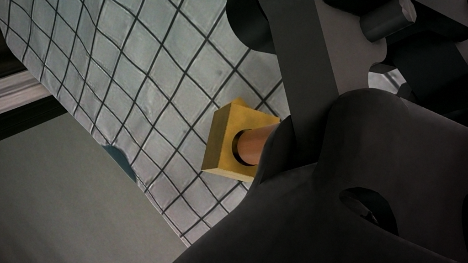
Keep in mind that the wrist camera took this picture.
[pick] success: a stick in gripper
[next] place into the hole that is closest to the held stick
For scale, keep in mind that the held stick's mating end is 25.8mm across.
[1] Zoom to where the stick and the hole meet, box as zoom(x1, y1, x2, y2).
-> zoom(190, 110, 290, 210)
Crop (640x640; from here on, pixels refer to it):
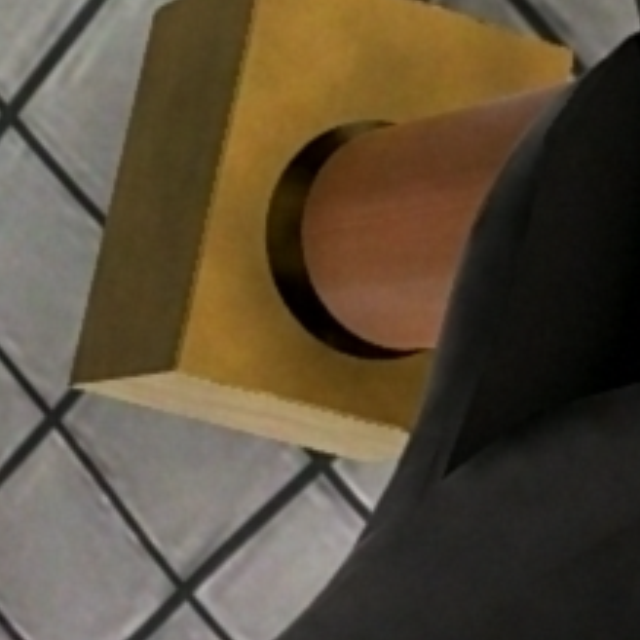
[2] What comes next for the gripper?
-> Swing the stick's back end 2.4° to the near side, pivoting on its leading end. Move the stick 1.5 mm to the near side. Then slide it straight in.
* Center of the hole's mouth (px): (377, 239)
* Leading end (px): (400, 237)
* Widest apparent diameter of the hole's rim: 241 px
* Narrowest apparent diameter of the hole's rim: 218 px
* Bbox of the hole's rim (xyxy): [265, 120, 485, 360]
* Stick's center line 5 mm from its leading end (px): (420, 234)
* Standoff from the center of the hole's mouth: 3.2 mm
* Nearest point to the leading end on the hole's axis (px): (388, 237)
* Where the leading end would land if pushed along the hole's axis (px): (389, 240)
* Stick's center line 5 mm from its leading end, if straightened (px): (418, 233)
